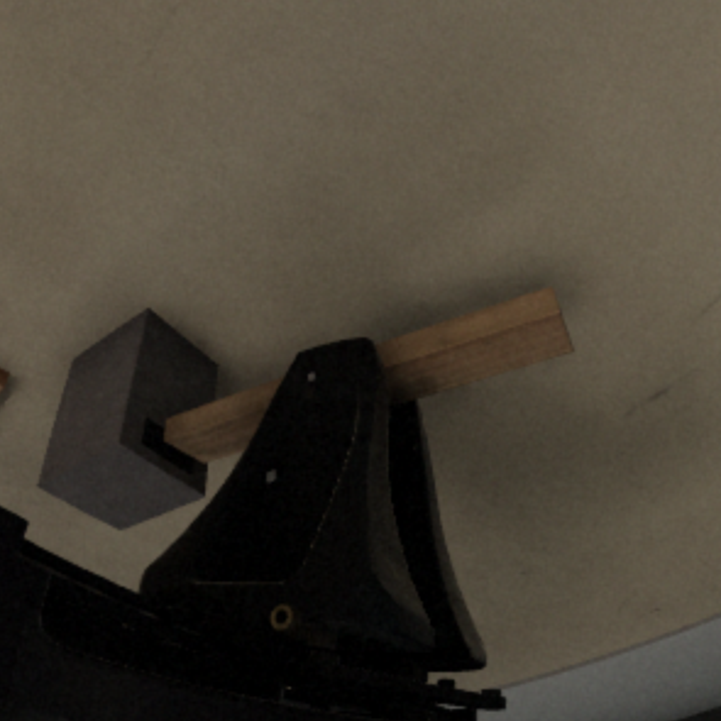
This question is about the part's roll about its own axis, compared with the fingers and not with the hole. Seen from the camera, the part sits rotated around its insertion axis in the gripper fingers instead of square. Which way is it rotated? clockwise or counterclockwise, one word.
counterclockwise
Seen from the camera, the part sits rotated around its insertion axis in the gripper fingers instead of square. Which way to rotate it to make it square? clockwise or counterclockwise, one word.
clockwise
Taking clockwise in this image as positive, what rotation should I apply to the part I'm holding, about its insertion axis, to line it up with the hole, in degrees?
+7°
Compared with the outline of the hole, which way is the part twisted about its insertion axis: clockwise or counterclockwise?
It's twisted counterclockwise.
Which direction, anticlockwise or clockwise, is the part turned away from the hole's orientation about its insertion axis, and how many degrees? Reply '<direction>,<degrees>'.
anticlockwise,7
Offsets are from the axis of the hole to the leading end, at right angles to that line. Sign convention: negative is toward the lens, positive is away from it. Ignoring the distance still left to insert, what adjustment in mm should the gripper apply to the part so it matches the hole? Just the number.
-5
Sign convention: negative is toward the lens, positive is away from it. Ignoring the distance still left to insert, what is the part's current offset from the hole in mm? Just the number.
5
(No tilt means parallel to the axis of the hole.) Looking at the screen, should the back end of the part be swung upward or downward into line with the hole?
upward
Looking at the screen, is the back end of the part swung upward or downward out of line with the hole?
downward
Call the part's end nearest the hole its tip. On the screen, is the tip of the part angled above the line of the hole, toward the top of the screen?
Yes
